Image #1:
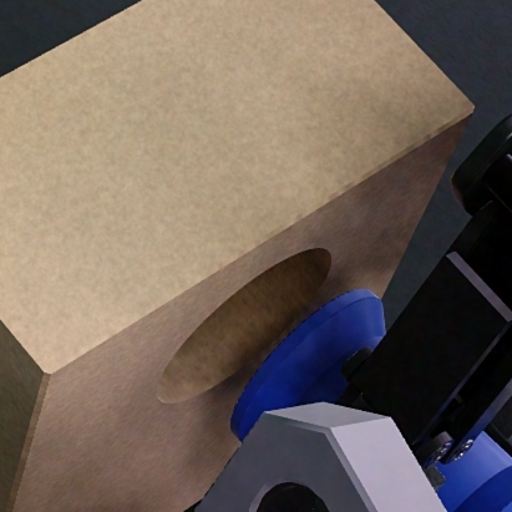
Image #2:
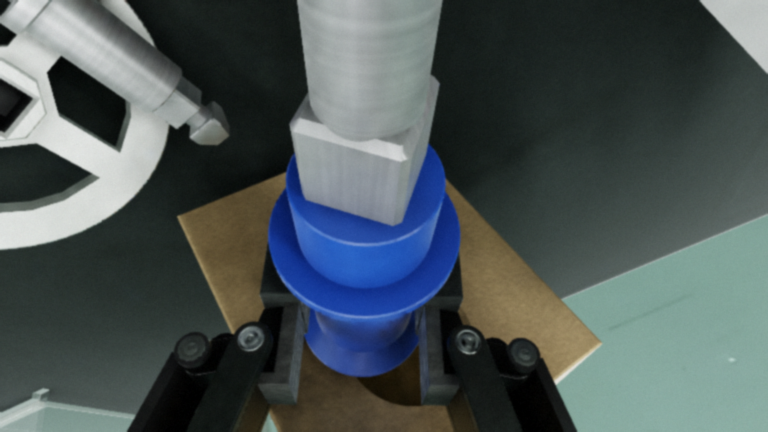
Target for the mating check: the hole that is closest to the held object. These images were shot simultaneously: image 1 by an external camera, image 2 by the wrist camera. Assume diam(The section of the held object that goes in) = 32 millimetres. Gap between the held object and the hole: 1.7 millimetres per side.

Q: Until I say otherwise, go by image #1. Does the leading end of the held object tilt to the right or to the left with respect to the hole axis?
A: left
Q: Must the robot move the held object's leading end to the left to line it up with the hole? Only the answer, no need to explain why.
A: yes
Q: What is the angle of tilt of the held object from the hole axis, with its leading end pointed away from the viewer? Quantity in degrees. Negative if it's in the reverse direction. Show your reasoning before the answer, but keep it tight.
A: If it were straight, the held object would be seen about 76° from end-on
It's seen about 73° from end-on
Its rear end leans 76 - 73 = 3° toward the viewer, so its leading end points away from the viewer
So: 3
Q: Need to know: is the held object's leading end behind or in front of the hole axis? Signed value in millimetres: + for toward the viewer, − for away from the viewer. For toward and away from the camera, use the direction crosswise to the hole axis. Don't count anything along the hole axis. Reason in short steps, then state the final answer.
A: Image #1: leading end at [301, 362], hole at [245, 326]
Image #2: leading end at [363, 314], hole at [409, 337]
Let g be the gap along the axis, d the offset away from image #1's camera, and s the offset to the right in image #1
s ≈ 3.0 mm
In image #1 it looks 10.3 mm out along the axis: 0.96 g + 0.28 d = 10.3
In image #2 it looks -13.1 mm across the axis (right is positive): -0.97 d - 0.23 s = -13.1
Solving: g = 7.0 mm, d = 12.8 mm
So: -12.8
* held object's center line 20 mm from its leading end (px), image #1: [389, 446]
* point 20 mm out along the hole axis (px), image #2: [417, 304]
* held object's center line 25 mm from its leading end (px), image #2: [364, 273]
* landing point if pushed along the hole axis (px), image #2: [363, 325]
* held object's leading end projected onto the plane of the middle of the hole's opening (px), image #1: [273, 330]
